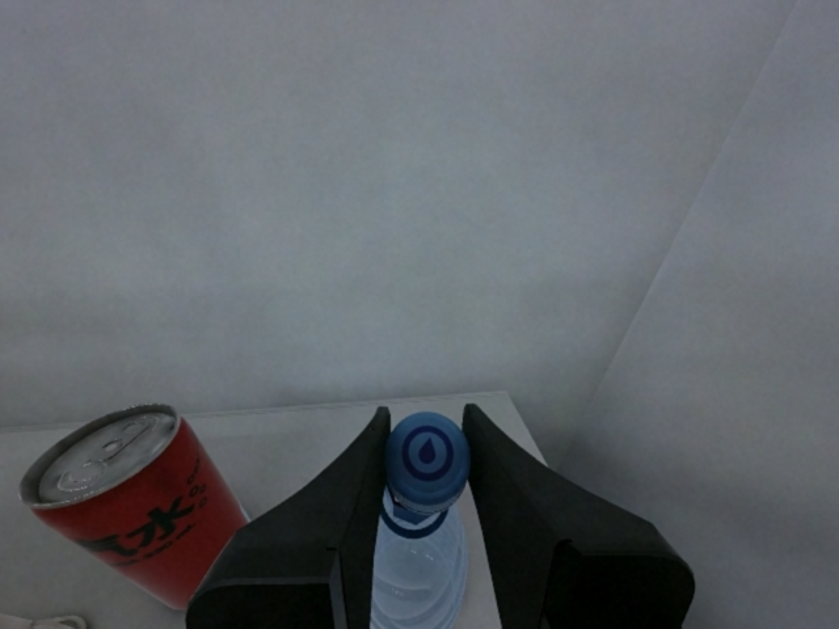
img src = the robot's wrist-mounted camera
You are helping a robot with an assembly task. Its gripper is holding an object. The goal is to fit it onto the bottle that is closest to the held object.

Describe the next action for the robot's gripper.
Swing the object's tail end 13.4° away from the camera, pivoting on its lower end. Move the object 4.6 mm left and 2.9 mm away from the camera. Then slide it straight on.
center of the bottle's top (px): (414, 478)
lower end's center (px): (426, 464)
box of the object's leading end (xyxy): [386, 423, 467, 514]
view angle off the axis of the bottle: 27.6°
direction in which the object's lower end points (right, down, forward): [-0.01, 0.73, 0.68]
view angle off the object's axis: 16.8°
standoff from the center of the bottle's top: 16.2 mm
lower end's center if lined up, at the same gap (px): (415, 456)
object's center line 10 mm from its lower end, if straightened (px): (427, 448)
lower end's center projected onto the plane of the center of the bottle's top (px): (424, 486)
